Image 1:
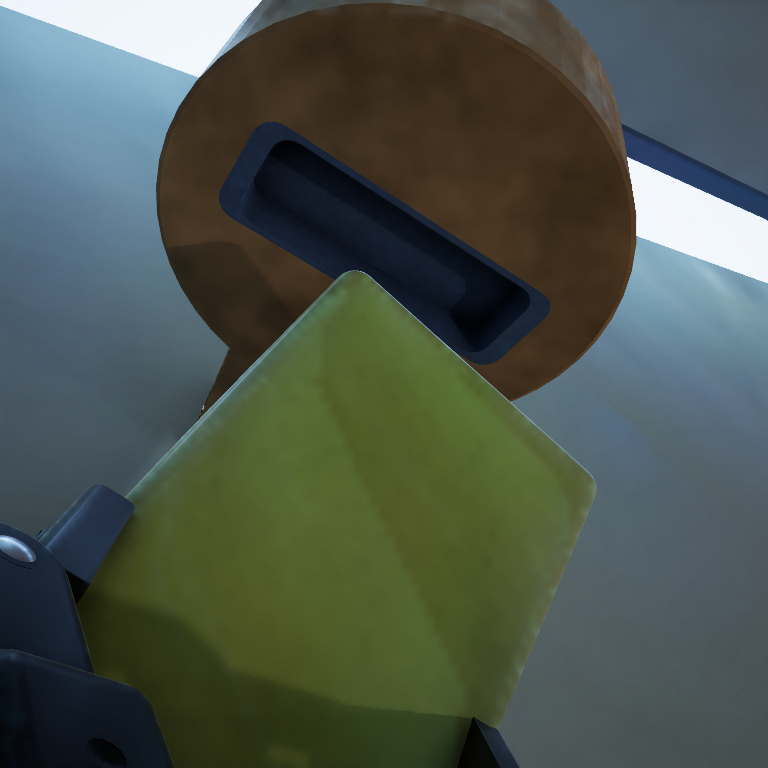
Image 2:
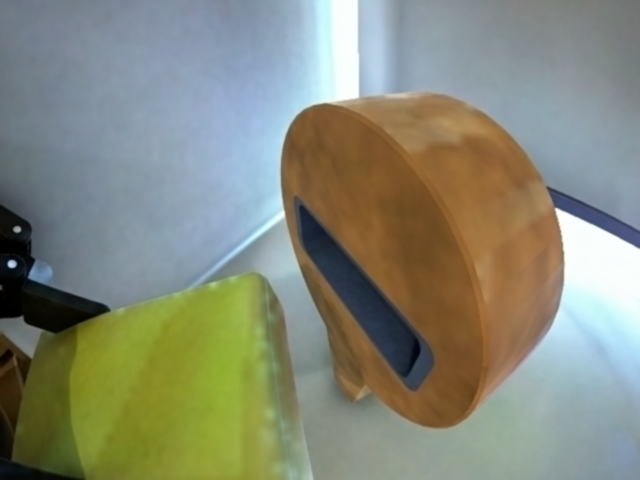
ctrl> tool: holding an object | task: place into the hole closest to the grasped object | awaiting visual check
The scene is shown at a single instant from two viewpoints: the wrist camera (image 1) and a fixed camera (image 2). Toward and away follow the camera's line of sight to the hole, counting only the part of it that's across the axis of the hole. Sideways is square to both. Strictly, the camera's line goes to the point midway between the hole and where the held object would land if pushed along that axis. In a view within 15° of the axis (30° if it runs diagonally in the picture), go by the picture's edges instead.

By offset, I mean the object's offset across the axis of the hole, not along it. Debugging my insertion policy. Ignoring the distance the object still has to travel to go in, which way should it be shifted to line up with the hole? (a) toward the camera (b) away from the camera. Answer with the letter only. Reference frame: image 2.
b
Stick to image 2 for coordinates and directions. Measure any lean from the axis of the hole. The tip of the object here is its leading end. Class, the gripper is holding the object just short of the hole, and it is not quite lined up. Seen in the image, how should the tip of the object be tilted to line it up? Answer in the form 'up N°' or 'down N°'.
up 10°
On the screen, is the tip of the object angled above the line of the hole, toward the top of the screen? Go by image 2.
No
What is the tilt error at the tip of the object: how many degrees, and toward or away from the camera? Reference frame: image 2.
17° toward the camera
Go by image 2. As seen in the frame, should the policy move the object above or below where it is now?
Above
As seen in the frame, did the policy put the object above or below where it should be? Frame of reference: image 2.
Below
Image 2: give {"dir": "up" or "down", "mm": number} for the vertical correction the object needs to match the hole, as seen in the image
{"dir": "up", "mm": 19.2}
